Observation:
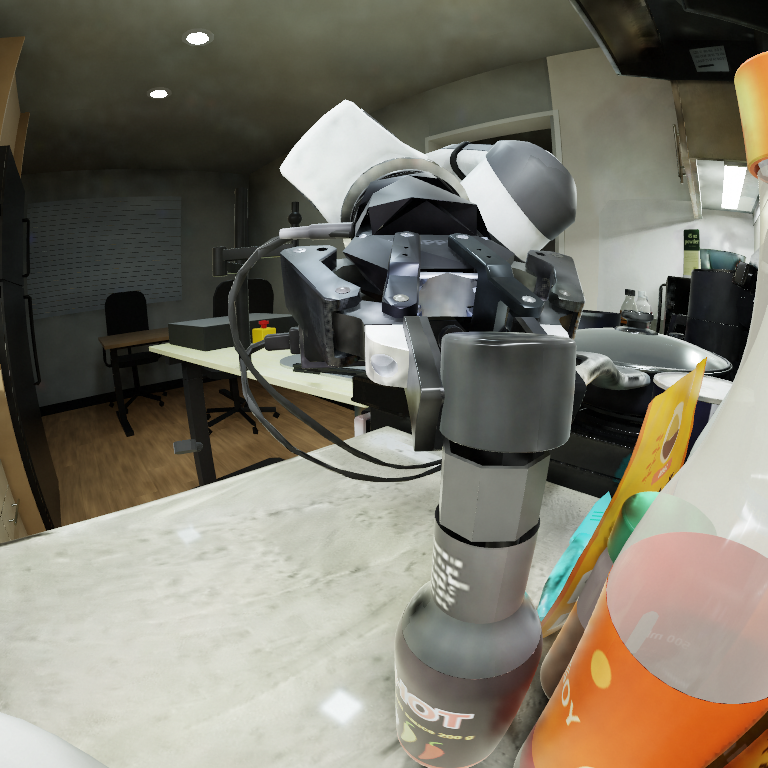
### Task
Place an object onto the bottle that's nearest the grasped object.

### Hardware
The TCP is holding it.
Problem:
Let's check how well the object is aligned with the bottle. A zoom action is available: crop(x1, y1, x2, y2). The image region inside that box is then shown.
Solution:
crop(420, 280, 660, 520)
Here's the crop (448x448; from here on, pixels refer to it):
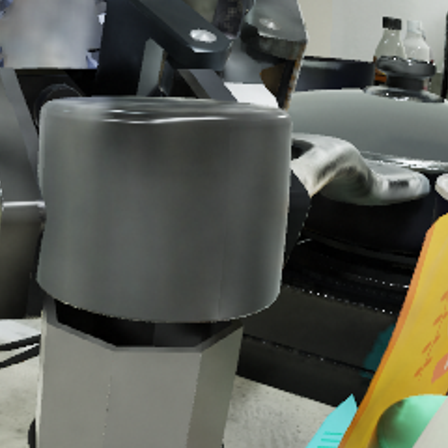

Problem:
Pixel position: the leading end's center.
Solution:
(157, 282)

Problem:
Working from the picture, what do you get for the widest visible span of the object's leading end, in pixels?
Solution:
242 px

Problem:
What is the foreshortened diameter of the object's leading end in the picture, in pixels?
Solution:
74 px

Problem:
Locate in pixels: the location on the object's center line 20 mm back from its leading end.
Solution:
(165, 136)

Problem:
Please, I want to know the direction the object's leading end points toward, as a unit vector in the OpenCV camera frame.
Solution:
[0.01, 0.98, 0.19]

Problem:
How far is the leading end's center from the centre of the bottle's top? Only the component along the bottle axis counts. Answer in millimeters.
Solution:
3.4 mm

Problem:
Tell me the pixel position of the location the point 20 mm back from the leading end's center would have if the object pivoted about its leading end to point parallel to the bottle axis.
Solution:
(169, 137)

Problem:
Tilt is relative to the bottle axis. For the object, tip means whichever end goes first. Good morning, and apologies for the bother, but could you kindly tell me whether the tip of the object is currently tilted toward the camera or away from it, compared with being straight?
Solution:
Toward

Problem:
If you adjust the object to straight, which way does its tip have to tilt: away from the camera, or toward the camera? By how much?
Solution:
Away from the camera, 3 degrees

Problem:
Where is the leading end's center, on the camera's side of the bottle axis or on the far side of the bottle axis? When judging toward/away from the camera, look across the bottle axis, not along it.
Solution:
far side

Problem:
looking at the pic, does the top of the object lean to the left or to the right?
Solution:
left
